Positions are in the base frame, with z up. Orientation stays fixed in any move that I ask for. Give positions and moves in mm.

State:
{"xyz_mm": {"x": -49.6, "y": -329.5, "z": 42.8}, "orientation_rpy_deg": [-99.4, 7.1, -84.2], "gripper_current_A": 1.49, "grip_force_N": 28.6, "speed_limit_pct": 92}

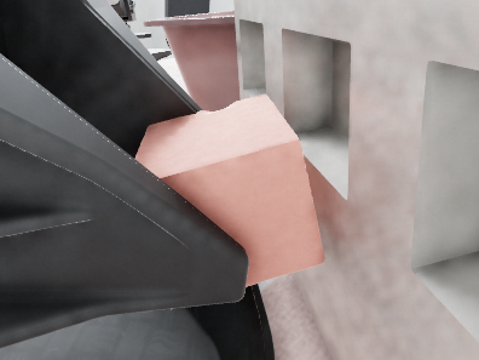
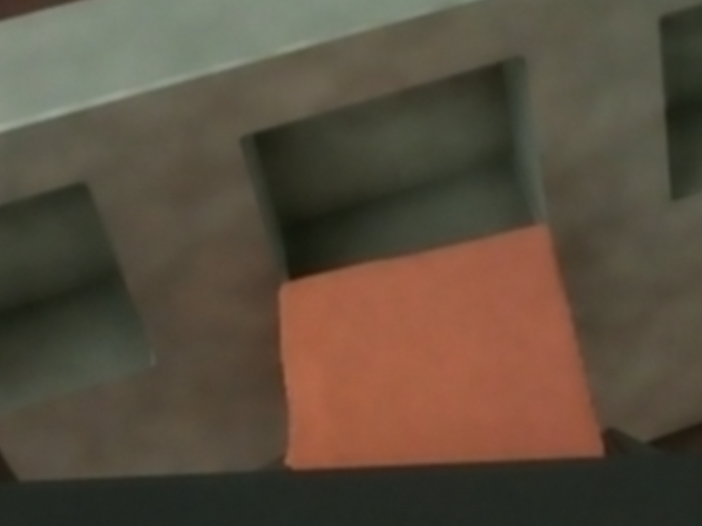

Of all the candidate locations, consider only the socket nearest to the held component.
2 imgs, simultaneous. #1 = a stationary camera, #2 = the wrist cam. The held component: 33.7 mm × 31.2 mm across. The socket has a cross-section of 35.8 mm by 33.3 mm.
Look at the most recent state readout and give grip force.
28.6 N
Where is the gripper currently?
{"x": -49.6, "y": -329.5, "z": 42.8}
